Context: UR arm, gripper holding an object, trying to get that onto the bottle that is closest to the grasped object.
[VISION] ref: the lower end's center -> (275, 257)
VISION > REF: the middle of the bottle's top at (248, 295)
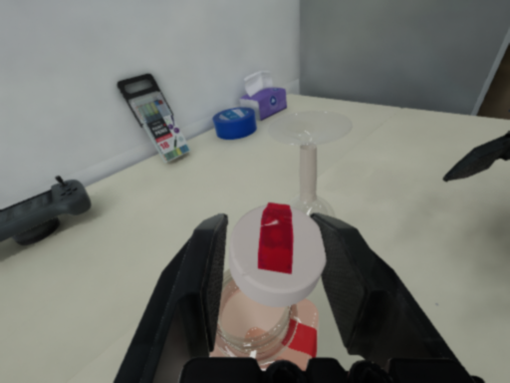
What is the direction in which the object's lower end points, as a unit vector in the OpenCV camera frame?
[-0.03, 0.64, 0.76]
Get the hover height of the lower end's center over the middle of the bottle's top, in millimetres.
10.2 mm
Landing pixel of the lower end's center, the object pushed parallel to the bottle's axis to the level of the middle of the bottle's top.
(276, 270)
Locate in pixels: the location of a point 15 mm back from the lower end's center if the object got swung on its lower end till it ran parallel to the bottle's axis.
(271, 234)
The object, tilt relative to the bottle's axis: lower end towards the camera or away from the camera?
Away
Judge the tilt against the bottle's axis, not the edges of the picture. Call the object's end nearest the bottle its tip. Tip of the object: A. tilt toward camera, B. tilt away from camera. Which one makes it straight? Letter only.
A
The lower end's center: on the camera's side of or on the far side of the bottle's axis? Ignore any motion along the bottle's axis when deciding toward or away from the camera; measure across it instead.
Far side
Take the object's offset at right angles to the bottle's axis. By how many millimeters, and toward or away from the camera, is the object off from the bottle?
8.7 mm away from the camera.
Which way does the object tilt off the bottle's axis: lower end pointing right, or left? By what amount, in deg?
Left, 7°
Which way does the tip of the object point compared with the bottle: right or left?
Left
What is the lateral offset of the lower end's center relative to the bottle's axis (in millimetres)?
17.0 mm
